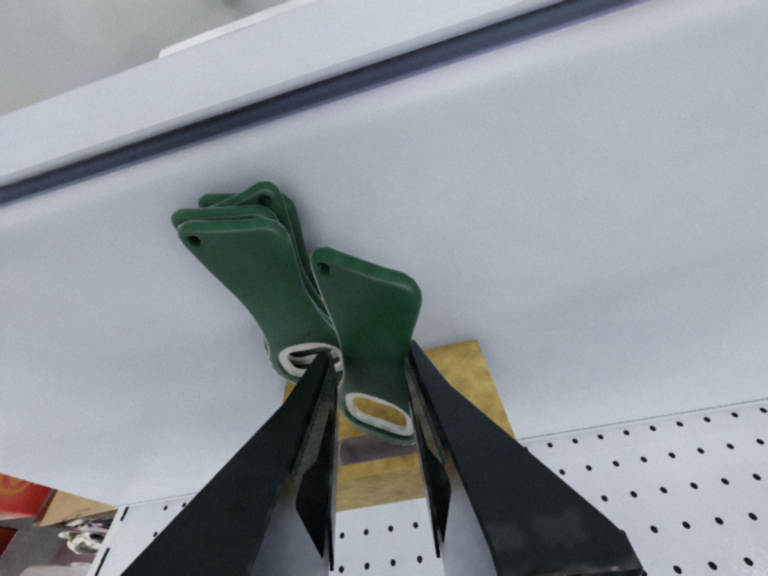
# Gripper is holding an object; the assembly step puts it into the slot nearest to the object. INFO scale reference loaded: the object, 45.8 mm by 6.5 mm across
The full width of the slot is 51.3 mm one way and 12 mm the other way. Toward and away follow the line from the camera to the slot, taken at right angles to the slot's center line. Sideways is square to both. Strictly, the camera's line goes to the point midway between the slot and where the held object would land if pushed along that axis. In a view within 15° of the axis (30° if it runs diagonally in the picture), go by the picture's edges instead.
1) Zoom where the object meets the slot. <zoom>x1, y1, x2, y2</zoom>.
<zoom>180, 190, 490, 500</zoom>
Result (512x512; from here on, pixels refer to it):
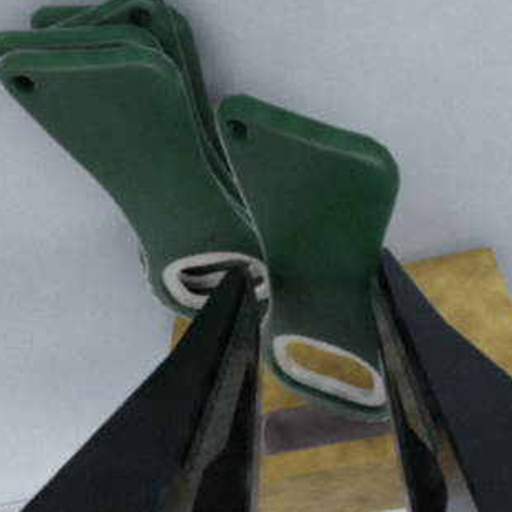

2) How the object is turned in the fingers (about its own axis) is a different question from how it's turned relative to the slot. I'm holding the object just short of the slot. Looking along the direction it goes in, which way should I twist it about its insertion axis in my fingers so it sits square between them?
Counterclockwise

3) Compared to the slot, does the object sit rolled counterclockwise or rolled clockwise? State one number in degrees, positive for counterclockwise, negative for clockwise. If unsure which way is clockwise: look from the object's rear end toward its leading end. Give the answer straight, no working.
-25
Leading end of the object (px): [335, 407]
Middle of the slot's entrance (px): [340, 420]
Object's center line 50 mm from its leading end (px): [321, 309]
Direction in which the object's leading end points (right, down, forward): [0.07, 0.79, 0.61]
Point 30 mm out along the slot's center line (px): [317, 379]
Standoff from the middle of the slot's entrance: 8.1 mm
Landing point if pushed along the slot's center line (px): [340, 417]
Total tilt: 11°
